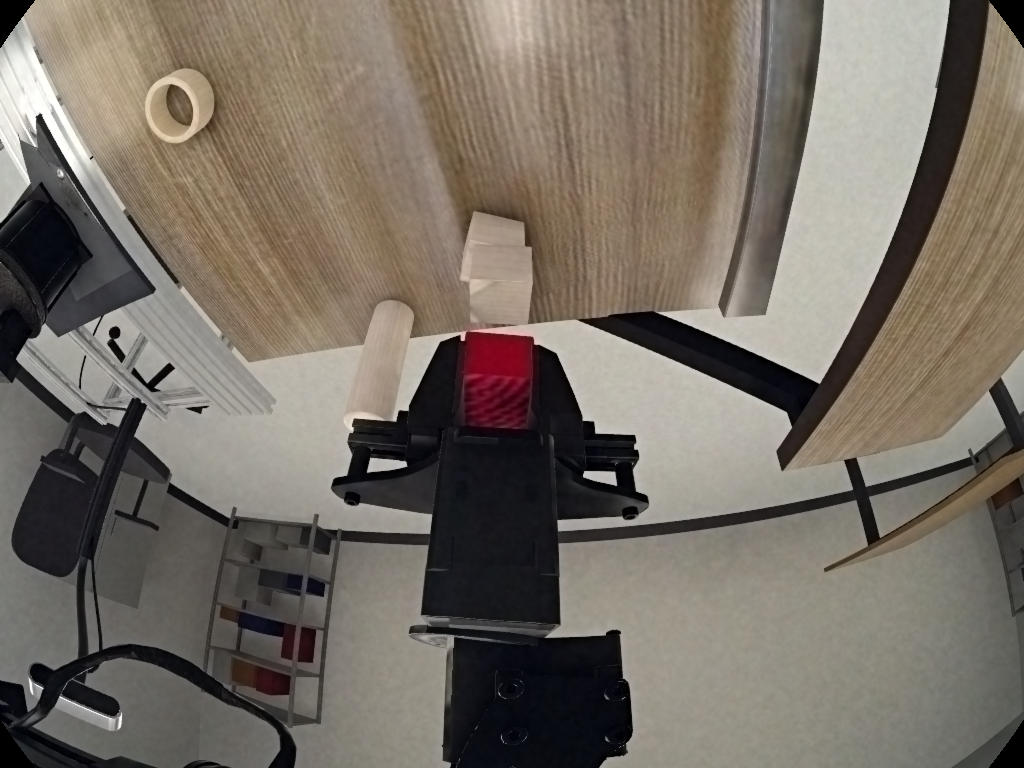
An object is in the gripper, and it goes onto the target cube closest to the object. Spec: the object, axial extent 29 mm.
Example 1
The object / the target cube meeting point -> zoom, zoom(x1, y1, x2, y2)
zoom(360, 250, 610, 500)
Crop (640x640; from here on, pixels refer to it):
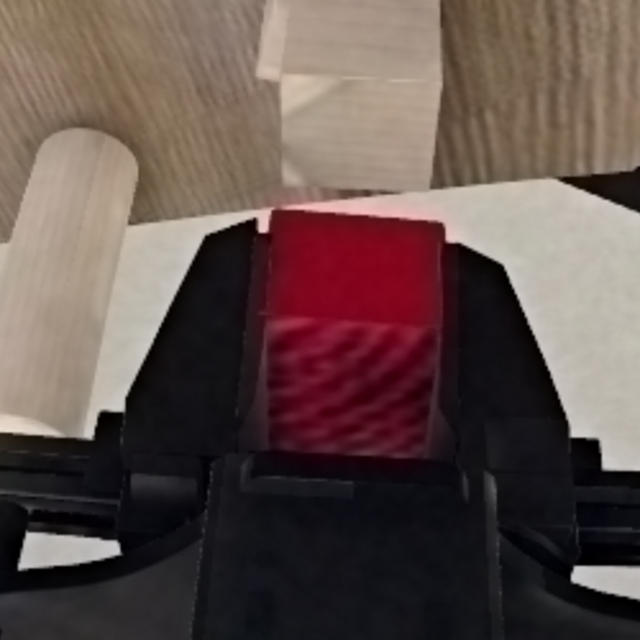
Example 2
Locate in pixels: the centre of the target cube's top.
(358, 137)
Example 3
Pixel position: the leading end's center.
(351, 287)
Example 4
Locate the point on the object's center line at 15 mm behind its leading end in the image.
(349, 340)
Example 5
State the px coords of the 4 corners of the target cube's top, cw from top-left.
(278, 76), (443, 83), (430, 194), (281, 188)
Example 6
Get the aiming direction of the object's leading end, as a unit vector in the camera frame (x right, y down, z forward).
[-0.01, -0.60, 0.80]
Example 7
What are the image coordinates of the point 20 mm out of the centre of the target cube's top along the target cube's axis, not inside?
(354, 214)
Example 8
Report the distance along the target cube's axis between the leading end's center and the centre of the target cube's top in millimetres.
36.8 mm
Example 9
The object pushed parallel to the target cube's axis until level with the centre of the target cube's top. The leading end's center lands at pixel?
(358, 137)
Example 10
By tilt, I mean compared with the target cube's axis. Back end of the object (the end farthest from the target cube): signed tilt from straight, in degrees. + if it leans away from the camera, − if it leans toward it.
-17.7°
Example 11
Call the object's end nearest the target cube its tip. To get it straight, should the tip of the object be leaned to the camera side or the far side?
Lean it 17.7° to the camera side.
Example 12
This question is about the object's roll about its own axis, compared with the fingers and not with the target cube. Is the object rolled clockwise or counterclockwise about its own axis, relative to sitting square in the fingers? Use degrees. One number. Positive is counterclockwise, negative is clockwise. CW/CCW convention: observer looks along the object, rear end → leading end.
-1.1
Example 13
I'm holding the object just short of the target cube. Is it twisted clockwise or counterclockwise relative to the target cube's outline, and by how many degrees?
Clockwise, 2.4 degrees.
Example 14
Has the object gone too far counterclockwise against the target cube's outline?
No
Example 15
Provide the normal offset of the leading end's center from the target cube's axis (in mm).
0.1
